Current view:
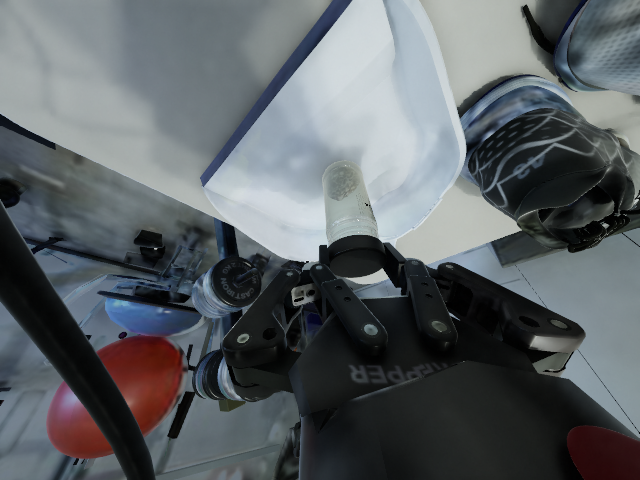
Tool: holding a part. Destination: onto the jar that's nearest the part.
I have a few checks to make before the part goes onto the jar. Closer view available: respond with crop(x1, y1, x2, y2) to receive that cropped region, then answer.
crop(320, 200, 430, 310)
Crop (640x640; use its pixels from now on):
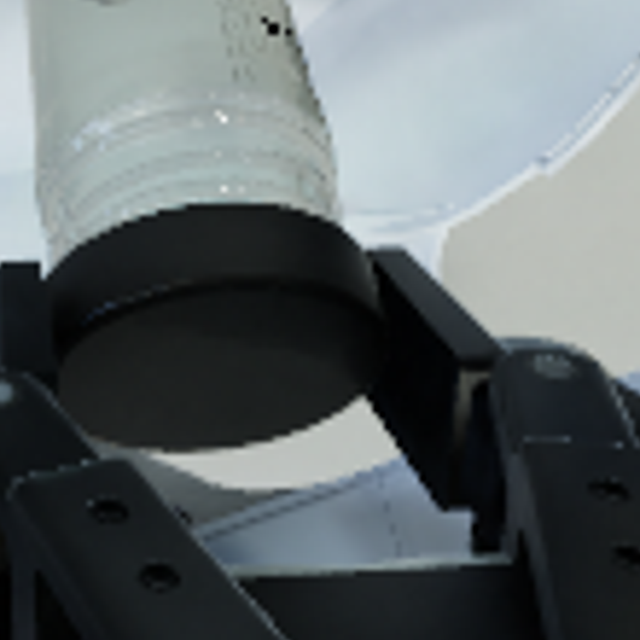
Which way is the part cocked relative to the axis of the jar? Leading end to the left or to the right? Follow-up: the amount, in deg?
1 deg right
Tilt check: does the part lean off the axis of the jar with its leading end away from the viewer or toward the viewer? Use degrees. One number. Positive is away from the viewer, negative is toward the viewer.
0
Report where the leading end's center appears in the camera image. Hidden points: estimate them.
(200, 303)
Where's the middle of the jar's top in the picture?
(199, 274)
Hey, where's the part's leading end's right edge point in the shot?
(371, 276)
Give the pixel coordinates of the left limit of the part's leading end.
(37, 328)
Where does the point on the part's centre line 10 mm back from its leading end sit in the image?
(209, 361)
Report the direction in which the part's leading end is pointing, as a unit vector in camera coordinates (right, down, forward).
[-0.03, -0.80, 0.60]
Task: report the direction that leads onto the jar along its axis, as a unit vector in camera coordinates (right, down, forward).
[-0.04, -0.80, 0.60]
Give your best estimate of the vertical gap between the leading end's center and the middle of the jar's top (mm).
6
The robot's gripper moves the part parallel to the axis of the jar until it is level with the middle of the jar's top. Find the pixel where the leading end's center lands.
(194, 272)
